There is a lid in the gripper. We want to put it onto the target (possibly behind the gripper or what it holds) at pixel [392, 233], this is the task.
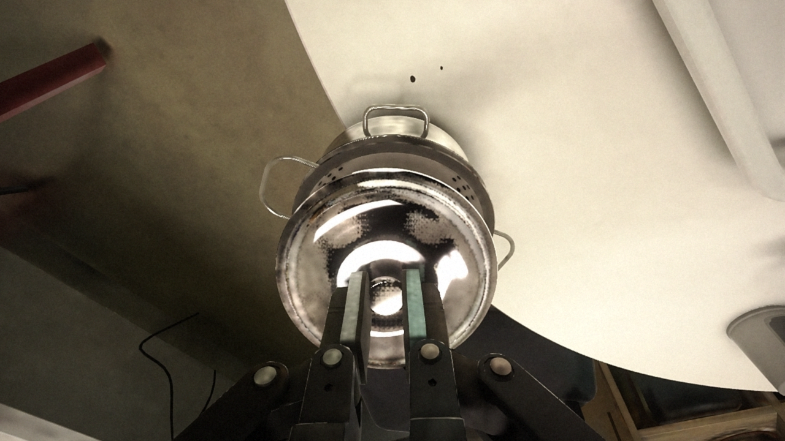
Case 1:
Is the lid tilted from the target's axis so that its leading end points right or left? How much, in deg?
0 deg
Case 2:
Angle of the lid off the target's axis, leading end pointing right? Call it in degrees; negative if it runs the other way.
0
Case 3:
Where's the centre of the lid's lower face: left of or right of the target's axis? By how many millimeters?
2 mm left
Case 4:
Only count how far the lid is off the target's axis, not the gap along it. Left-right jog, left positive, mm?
-2 mm
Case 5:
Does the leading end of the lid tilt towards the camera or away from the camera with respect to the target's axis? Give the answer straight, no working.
away
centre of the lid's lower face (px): (386, 277)
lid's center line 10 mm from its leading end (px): (385, 288)
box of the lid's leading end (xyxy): [276, 167, 496, 367]
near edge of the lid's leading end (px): (390, 167)
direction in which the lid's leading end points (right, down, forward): [0.01, -0.32, 0.95]
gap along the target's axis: 29 mm
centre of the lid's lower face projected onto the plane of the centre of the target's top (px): (388, 234)
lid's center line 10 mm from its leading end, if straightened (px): (385, 295)
